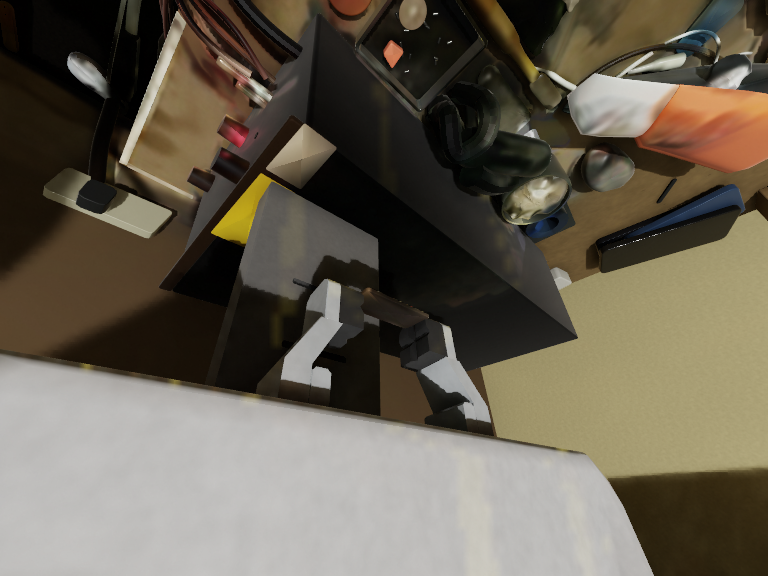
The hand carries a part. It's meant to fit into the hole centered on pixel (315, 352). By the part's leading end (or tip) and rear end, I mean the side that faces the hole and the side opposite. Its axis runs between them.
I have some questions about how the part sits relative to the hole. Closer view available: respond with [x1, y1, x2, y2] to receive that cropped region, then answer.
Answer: [220, 220, 450, 450]
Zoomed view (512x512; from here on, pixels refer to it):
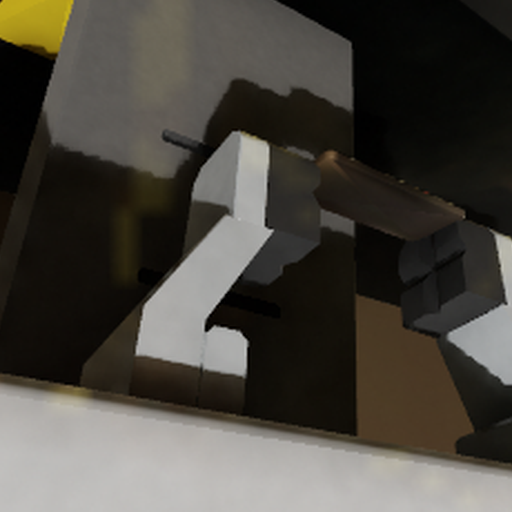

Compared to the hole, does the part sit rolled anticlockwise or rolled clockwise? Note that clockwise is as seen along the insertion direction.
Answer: Clockwise

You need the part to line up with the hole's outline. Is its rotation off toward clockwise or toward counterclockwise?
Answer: It's off toward clockwise.

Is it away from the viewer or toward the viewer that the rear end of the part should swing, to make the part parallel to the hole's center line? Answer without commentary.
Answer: Away

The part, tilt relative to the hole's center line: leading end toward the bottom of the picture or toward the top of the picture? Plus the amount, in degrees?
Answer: Up, 1°

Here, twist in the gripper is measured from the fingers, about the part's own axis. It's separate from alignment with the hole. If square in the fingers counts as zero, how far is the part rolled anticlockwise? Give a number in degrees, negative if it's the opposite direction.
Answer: -1

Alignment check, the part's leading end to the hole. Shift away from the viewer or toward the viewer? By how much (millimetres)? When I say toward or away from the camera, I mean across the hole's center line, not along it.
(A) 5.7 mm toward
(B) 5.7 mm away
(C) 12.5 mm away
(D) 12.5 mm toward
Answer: D

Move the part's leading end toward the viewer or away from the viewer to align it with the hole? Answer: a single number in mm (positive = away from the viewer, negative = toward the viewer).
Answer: -12.5
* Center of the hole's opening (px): (213, 294)
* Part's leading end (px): (347, 215)
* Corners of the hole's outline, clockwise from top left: (139, 266), (280, 305), (280, 319), (136, 281)
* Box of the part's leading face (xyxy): [276, 183, 409, 244]
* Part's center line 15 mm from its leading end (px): (398, 186)
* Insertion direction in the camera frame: [-0.64, 0.44, 0.63]
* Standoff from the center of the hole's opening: 30.4 mm
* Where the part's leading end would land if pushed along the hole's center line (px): (258, 271)
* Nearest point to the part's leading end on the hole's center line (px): (302, 238)
